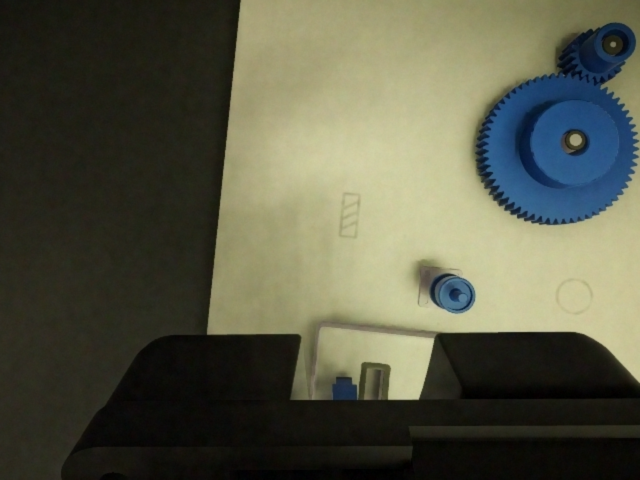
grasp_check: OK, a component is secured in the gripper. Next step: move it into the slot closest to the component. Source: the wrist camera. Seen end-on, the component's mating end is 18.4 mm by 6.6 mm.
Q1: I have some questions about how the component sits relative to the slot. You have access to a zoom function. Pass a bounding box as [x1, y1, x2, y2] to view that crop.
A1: [270, 330, 390, 450]
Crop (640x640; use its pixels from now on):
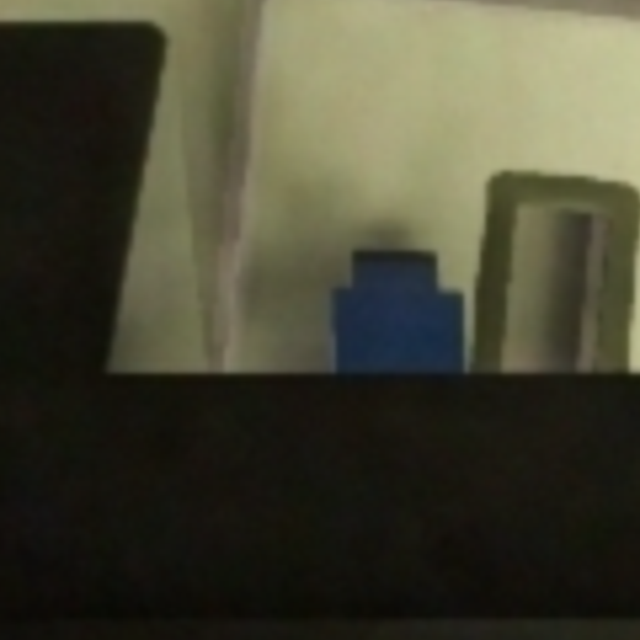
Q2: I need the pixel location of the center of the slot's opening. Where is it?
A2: (552, 332)
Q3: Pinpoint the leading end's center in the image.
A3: (392, 364)
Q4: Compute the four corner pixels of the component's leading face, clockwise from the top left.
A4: (351, 249), (436, 251), (432, 478), (348, 476)
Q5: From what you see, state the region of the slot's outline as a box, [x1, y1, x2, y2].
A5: [492, 202, 611, 462]
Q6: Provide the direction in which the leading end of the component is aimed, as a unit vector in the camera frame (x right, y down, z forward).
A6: [0.03, -0.09, 1.00]
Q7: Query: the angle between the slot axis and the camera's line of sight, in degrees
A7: 20
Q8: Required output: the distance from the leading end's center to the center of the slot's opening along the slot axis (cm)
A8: 0.12
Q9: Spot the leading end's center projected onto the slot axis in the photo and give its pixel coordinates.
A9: (553, 338)
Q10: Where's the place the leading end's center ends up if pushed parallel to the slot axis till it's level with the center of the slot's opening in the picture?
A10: (391, 358)
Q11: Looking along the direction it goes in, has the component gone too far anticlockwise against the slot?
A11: Yes
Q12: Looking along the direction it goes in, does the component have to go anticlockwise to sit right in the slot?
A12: No
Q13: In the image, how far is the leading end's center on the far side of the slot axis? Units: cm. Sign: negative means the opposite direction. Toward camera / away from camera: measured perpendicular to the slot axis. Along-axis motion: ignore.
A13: 0.06
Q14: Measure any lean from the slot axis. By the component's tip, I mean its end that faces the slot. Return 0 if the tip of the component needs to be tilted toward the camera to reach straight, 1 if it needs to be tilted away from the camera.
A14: 1
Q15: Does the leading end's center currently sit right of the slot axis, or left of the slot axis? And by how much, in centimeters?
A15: 1.27 cm left
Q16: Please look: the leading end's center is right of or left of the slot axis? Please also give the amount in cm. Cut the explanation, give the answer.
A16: 1.27 cm left
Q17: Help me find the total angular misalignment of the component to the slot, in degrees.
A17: 6
